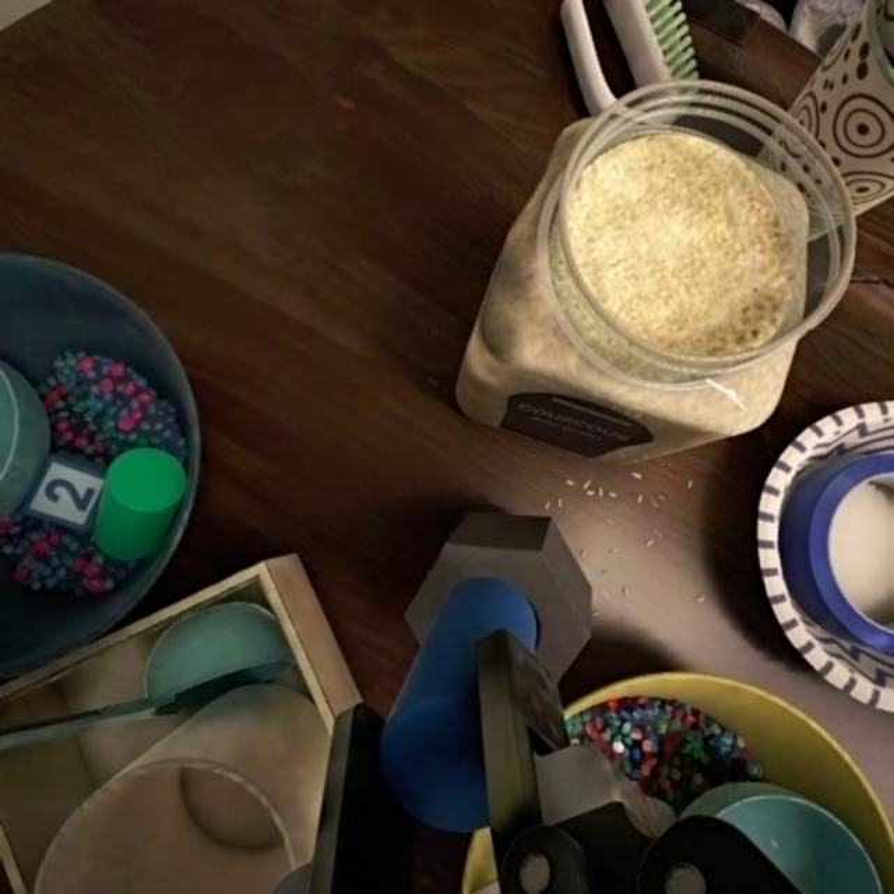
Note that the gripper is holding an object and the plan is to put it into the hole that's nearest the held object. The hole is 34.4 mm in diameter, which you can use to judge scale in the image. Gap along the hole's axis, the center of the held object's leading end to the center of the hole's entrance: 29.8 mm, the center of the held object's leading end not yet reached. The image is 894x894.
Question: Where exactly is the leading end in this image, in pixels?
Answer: (486, 622)
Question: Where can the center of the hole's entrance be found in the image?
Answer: (492, 626)
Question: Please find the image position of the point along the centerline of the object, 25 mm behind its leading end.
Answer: (473, 669)
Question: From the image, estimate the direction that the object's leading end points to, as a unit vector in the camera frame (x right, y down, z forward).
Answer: [0.20, -0.18, 0.96]
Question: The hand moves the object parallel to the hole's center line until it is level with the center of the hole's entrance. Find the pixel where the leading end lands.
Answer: (503, 582)
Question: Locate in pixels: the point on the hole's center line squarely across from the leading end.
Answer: (474, 672)
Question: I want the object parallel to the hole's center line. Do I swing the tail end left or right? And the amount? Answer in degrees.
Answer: 4° left
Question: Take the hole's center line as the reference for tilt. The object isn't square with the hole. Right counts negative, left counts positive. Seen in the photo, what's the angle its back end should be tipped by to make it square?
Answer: 4°
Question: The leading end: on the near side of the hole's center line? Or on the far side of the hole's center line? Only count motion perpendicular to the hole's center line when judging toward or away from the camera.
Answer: near side
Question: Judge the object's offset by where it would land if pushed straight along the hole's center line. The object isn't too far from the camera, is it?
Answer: No, it isn't.
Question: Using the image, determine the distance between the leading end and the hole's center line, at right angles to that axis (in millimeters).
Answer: 17.4
